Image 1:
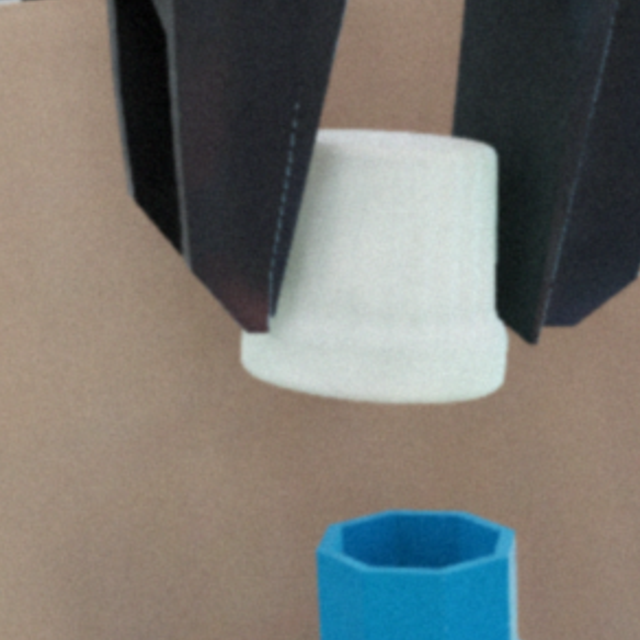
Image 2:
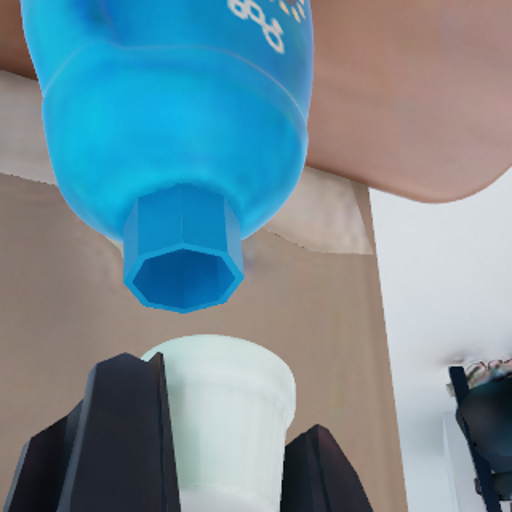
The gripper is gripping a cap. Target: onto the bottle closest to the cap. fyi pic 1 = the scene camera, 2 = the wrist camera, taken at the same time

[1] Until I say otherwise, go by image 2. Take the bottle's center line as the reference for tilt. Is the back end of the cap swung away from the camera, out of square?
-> No
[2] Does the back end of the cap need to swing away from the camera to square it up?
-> Yes
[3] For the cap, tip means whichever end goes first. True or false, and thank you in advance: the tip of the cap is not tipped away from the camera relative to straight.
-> False
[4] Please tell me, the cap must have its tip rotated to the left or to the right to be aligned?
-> To the left.
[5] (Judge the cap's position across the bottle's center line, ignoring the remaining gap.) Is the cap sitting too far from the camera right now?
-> Yes
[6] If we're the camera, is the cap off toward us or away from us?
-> away from us
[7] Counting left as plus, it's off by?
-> -4.0 mm
